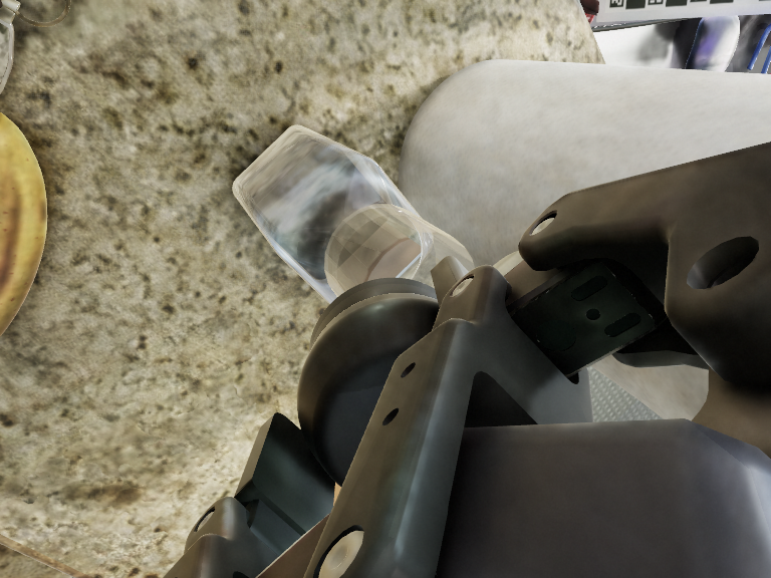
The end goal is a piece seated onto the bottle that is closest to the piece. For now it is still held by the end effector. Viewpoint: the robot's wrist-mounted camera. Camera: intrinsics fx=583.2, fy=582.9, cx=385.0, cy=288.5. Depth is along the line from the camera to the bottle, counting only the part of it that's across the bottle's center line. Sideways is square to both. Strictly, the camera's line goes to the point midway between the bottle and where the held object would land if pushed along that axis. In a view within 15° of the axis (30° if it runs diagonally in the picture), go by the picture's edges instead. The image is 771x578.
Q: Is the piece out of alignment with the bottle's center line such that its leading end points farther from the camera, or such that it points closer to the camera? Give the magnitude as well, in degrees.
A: 14.6° farther

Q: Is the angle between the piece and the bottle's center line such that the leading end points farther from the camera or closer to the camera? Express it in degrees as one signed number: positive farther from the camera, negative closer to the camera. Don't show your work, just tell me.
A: 14.6

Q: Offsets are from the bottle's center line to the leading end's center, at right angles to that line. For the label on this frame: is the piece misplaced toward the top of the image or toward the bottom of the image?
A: Bottom

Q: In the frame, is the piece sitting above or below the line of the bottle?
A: Below

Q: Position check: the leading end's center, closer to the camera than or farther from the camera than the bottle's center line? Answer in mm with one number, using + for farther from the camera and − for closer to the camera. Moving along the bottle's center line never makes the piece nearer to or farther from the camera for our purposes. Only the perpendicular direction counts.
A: -9

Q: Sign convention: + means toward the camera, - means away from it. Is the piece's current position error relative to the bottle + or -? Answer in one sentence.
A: The error is +.

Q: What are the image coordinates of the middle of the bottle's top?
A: (422, 295)

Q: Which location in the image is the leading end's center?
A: (389, 354)

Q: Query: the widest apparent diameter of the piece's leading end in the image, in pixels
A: 161

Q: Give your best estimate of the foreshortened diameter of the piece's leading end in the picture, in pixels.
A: 146

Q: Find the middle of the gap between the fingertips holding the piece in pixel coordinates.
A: (379, 365)

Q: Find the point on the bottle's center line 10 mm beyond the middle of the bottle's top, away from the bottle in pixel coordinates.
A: (435, 307)

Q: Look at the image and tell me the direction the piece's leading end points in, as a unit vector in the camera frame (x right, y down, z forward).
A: [-0.11, -0.30, 0.95]

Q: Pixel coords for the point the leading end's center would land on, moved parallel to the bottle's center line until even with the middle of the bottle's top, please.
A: (363, 323)

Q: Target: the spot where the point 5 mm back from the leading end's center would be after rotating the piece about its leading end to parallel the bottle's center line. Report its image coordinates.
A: (396, 362)
